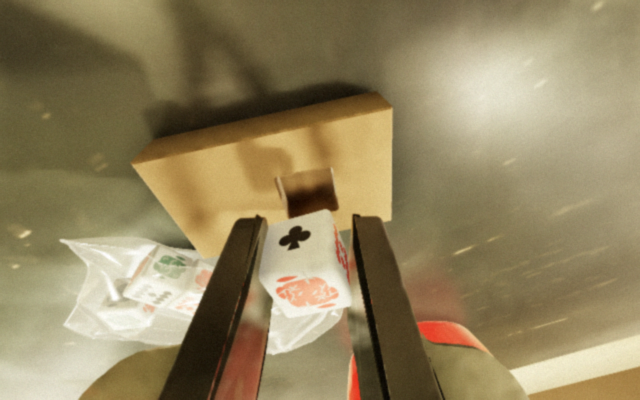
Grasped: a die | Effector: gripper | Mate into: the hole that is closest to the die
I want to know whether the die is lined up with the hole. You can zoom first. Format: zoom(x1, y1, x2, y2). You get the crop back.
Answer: zoom(170, 150, 390, 370)
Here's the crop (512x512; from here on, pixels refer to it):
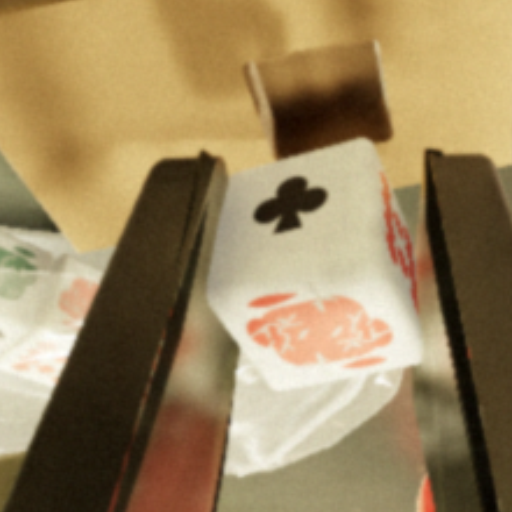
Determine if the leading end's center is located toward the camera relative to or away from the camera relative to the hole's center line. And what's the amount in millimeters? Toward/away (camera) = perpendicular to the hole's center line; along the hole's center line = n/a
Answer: 0 mm
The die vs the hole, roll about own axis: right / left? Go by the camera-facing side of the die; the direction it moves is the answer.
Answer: left
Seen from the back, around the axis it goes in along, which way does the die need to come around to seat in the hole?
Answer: Clockwise
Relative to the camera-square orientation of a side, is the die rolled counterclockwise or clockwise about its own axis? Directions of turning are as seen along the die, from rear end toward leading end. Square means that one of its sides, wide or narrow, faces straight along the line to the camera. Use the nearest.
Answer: counterclockwise
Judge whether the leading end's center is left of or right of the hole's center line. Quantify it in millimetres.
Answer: 1 mm left
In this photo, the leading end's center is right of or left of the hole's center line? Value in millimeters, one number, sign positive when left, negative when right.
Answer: +1
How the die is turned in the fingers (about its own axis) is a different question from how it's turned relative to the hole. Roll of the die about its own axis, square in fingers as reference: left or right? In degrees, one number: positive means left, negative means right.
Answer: +19
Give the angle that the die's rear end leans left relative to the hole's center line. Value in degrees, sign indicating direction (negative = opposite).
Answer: +6
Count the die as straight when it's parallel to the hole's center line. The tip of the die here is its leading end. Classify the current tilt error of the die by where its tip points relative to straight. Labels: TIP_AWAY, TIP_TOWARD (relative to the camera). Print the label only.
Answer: TIP_AWAY
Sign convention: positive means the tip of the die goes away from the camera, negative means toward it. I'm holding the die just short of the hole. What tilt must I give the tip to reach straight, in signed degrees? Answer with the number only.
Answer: -5
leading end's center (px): (324, 206)
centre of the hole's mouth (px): (322, 104)
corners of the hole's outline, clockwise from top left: (239, 63), (377, 34), (394, 139), (275, 164)
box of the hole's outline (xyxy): [239, 34, 394, 164]
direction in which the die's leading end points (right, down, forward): [0.00, -0.56, 0.83]
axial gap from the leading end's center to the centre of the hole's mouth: 18 mm
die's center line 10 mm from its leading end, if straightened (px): (332, 283)
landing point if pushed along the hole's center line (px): (313, 107)
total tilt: 8 deg
